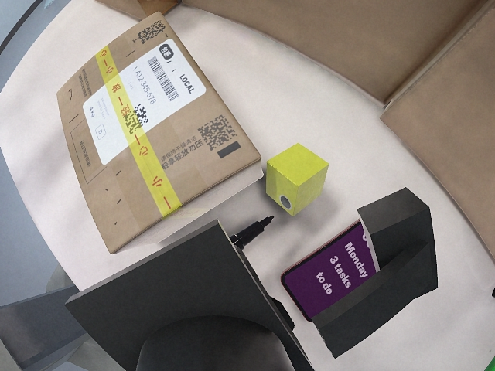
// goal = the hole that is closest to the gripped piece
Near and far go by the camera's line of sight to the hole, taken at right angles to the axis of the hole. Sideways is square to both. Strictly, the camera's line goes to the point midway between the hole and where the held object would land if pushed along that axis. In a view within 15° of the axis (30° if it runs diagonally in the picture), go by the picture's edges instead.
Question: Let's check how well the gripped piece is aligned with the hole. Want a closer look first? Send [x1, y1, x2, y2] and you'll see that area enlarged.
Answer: [220, 160, 320, 260]
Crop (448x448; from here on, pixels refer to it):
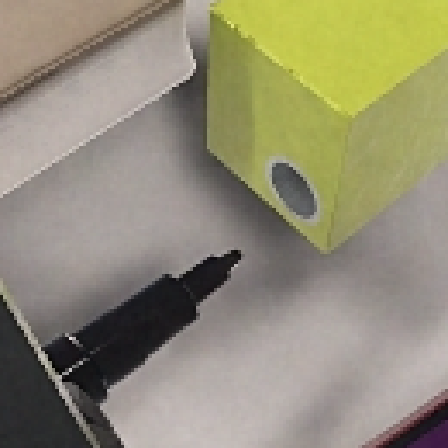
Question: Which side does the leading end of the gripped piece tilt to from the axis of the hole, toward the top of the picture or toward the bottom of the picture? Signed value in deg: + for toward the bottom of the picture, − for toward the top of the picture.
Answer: -1
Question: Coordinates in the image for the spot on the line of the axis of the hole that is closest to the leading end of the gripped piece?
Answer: [227, 238]
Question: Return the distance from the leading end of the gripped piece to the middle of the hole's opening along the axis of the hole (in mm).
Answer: 17.0 mm
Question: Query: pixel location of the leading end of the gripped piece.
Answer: [242, 250]
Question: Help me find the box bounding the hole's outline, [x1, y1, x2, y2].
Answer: [270, 162, 316, 218]
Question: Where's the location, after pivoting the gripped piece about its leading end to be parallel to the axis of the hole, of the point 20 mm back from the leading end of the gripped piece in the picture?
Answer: [158, 311]
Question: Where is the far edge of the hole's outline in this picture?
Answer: [281, 199]
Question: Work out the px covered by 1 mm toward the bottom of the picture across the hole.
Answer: 5.2
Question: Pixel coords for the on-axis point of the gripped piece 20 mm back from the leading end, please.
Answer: [158, 312]
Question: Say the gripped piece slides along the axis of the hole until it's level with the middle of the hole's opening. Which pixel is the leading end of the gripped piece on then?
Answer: [308, 202]
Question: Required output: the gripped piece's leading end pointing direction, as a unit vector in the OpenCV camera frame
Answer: [0.78, -0.50, 0.38]
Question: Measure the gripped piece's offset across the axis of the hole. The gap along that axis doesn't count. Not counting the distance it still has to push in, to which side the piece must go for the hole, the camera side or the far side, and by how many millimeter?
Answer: To the far side, 2.2 mm.
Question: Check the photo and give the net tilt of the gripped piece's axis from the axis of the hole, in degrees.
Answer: 1°
